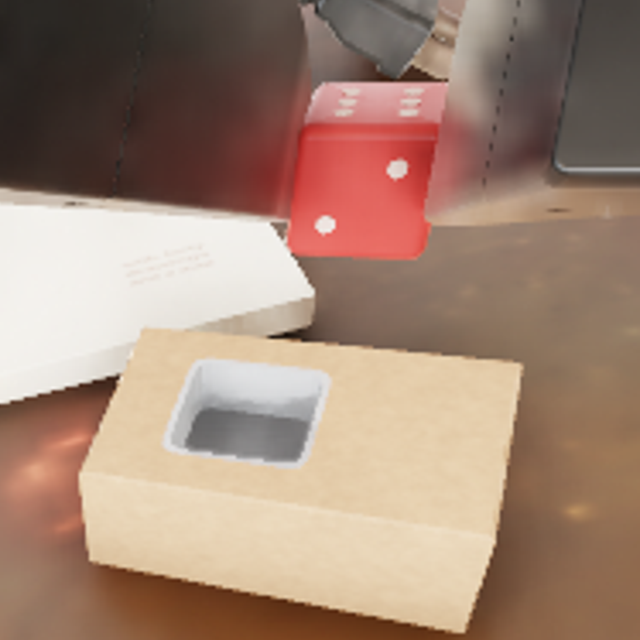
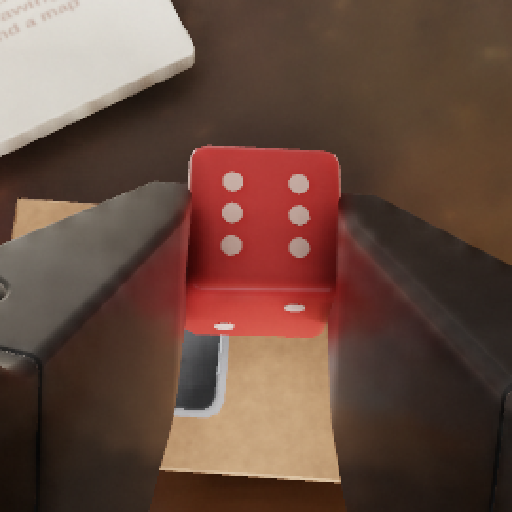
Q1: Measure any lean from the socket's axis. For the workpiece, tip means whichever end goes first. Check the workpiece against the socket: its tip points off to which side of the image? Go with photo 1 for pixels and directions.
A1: Left
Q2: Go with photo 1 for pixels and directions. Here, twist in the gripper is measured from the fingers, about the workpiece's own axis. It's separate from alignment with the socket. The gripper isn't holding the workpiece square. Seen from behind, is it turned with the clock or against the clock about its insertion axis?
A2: It's turned against the clock.
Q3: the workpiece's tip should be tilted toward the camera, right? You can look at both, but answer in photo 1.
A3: no
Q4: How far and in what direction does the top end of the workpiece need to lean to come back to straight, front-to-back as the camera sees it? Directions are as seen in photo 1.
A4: 11° toward the camera
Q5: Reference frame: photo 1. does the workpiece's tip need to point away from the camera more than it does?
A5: yes
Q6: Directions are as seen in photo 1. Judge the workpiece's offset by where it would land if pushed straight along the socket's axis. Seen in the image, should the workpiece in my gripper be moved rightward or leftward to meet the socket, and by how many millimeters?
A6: Leftward, 10.8 mm
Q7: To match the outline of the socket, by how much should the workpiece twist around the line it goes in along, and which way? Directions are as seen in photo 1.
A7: Clockwise, 2°.
